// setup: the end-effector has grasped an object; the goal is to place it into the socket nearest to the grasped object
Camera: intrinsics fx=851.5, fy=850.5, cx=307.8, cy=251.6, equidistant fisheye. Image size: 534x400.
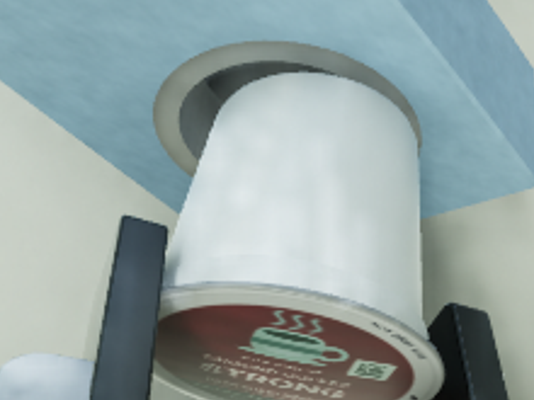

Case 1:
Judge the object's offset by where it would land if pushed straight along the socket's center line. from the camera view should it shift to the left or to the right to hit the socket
to the left

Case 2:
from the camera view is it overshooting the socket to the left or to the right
to the right

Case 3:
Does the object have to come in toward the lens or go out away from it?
out

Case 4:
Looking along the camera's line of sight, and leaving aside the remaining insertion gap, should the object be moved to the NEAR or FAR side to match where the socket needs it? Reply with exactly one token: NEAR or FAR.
FAR
